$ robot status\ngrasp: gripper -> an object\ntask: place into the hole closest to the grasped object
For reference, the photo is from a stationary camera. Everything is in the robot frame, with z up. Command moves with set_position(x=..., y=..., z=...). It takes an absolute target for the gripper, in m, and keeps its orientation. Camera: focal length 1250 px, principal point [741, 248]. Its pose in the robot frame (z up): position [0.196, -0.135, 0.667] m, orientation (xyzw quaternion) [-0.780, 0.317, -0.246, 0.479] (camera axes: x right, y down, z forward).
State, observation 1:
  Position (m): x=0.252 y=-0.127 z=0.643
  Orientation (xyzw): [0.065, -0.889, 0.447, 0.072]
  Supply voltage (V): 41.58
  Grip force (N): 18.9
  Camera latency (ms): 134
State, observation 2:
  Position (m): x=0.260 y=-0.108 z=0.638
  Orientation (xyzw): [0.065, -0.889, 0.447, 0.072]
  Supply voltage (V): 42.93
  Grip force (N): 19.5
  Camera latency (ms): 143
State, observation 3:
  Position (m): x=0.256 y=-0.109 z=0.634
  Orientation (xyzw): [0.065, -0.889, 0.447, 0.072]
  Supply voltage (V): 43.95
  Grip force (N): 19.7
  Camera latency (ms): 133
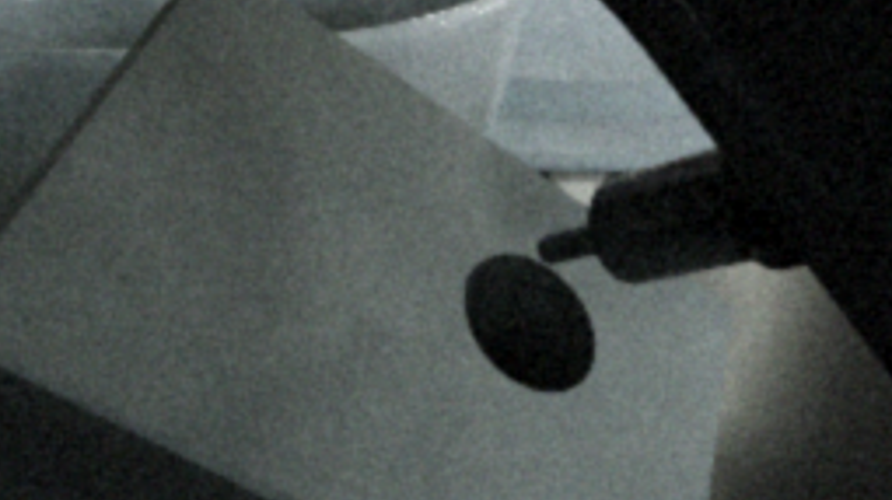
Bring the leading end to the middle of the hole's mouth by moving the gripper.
set_position(x=0.256, y=-0.108, z=0.627)

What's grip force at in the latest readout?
19.7 N
